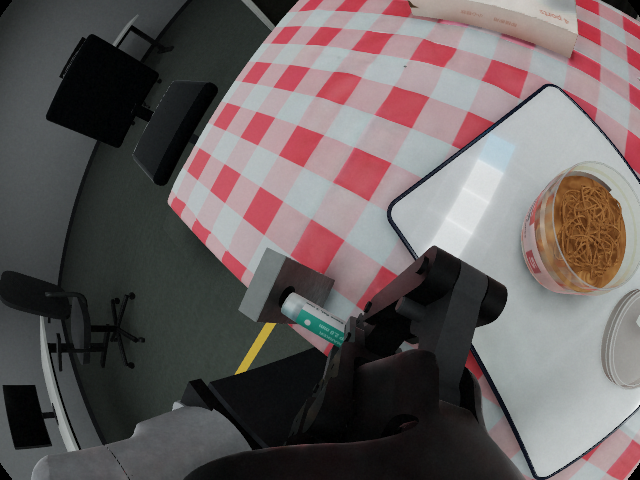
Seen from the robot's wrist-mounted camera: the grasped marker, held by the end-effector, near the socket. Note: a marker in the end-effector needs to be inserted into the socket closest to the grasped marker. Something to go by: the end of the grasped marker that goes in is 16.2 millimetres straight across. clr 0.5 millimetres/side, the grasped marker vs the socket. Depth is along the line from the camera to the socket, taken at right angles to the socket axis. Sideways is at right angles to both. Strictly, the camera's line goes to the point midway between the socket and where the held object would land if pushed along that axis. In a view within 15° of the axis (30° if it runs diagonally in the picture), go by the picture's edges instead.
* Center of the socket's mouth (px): (287, 297)
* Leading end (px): (286, 301)
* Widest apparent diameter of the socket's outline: 25 px
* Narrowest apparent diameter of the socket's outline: 13 px
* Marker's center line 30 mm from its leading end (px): (327, 325)
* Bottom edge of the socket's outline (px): (280, 308)
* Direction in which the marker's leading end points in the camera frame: [-0.86, -0.46, 0.21]
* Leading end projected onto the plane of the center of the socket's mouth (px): (279, 298)
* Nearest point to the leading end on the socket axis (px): (293, 300)
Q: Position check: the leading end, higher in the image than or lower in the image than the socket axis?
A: Lower
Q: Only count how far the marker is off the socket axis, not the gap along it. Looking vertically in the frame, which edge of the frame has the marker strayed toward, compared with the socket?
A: The bottom edge
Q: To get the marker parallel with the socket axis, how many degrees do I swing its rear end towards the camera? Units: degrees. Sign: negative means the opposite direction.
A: 18
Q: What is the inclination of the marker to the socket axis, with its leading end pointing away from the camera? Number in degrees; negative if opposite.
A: -18
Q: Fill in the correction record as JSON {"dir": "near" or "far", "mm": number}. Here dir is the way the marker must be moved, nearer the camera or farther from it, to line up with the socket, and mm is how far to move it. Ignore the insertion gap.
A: {"dir": "far", "mm": 7.6}
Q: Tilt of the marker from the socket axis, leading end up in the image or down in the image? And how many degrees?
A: Up, 2°
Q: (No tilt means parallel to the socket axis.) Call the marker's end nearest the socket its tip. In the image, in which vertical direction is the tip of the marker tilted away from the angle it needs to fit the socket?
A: Up
